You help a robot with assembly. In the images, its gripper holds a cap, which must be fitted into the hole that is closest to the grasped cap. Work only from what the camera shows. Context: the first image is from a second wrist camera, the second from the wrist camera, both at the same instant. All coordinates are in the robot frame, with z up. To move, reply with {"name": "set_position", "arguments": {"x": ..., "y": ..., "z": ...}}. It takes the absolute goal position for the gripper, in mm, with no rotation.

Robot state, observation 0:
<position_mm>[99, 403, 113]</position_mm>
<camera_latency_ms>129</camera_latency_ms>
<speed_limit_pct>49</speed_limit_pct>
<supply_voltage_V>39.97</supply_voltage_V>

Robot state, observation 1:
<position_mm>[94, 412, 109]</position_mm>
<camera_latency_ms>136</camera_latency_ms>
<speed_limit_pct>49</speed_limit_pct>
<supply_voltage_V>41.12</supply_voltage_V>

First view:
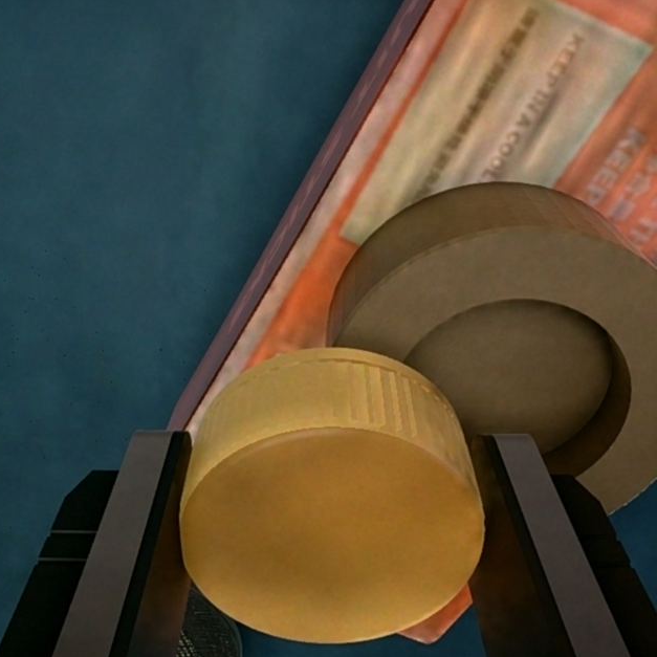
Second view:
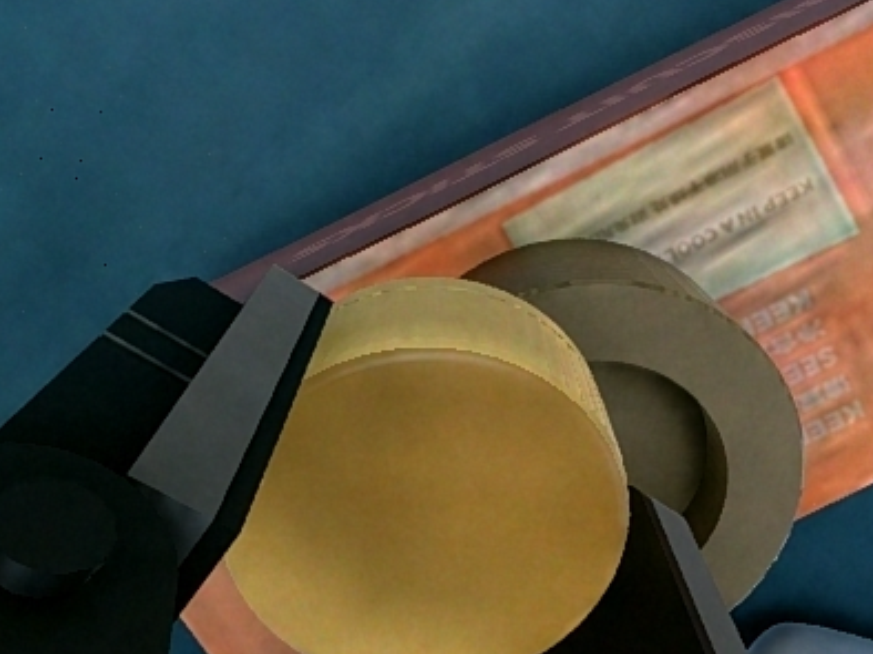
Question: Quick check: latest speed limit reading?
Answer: 49%
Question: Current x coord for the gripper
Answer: 94
